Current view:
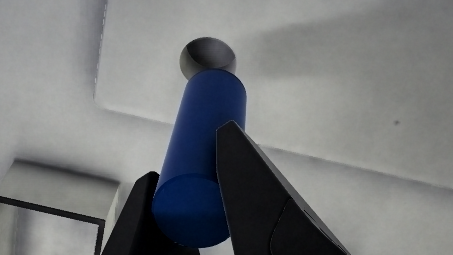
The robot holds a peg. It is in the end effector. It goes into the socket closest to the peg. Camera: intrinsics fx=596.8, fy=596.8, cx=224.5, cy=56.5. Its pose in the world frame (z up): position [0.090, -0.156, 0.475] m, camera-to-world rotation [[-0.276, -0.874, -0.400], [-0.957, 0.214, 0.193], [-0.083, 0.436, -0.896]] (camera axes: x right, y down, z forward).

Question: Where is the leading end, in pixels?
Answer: (215, 96)

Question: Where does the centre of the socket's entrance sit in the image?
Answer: (207, 63)

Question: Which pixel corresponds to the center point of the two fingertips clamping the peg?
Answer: (197, 166)

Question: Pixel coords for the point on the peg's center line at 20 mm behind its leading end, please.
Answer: (208, 134)

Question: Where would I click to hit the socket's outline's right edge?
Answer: (236, 69)

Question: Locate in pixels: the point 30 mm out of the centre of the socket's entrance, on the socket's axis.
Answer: (194, 117)

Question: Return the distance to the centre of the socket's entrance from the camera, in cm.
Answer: 17.6 cm

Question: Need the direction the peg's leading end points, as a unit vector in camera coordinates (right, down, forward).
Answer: [0.06, -0.37, 0.93]

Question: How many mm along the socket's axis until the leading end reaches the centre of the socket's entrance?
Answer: 23.6 mm

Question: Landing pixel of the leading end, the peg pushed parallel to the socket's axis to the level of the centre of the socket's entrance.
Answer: (223, 57)

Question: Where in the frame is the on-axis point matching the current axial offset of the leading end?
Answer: (198, 104)

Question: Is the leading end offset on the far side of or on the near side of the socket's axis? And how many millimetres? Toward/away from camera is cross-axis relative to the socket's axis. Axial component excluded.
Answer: near side, 3.2 mm

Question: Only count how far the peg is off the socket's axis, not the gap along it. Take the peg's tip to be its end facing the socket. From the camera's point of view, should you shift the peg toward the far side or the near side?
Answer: The far side

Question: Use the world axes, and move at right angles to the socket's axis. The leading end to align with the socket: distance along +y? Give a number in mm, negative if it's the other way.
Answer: 5.0

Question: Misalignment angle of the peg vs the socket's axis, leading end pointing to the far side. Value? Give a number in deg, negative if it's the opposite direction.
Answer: 5

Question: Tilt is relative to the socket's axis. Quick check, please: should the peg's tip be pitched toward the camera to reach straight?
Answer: Yes

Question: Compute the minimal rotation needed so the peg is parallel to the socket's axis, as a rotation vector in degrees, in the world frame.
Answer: [-3, -4, 0]

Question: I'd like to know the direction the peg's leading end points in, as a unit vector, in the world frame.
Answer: [-0.07, 0.05, -1.00]

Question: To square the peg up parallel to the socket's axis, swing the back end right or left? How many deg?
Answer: left, 1 degree
